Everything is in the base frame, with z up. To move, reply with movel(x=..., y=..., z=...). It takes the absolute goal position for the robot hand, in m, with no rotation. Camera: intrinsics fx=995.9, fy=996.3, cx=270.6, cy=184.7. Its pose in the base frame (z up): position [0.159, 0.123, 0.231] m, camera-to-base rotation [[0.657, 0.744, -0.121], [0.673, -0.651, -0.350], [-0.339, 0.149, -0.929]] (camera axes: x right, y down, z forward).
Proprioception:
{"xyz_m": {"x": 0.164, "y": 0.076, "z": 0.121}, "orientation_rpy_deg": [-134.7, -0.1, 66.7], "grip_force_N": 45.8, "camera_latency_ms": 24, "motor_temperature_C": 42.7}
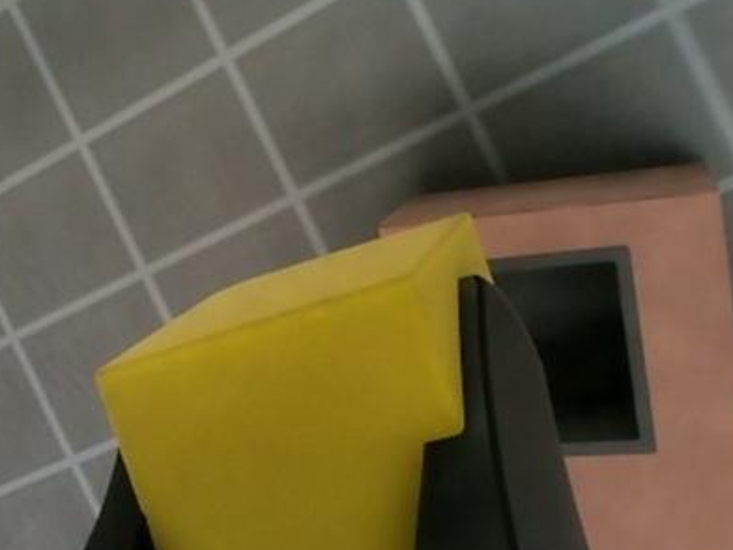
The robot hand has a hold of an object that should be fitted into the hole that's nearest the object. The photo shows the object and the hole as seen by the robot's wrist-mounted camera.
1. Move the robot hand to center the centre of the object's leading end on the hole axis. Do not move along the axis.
movel(x=0.187, y=0.071, z=0.121)
